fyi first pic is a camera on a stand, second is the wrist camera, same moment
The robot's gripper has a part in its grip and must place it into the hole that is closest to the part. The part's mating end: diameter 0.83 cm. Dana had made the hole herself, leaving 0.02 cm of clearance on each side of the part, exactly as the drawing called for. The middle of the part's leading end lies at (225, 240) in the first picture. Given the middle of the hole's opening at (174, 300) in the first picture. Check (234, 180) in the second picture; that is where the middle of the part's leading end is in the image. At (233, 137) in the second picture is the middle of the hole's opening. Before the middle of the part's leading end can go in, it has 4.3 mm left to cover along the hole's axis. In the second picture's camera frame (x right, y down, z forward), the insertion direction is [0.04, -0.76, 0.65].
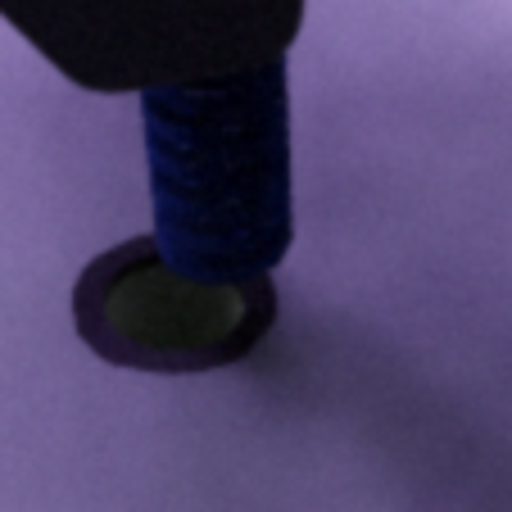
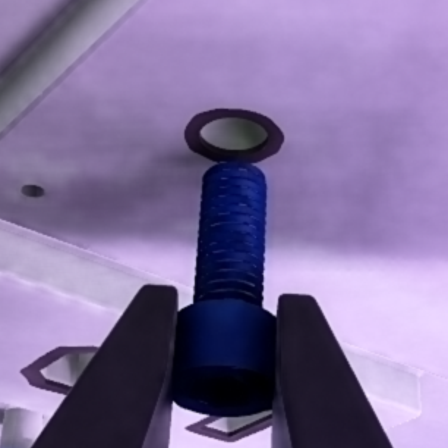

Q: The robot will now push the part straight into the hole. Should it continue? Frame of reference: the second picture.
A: No. Tilt the part's tail end 4° away from the camera, pivoting on its leading end. Shift the part 3 mm toward the camera. Then slide it straight in.
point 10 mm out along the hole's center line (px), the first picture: (172, 174)
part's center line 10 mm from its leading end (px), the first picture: (215, 109)
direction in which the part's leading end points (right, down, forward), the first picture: [-0.04, 0.60, 0.80]
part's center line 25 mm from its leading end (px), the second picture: (224, 366)
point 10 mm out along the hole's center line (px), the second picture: (230, 206)
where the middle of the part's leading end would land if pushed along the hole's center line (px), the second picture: (236, 151)
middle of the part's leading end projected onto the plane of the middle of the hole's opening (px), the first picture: (224, 292)
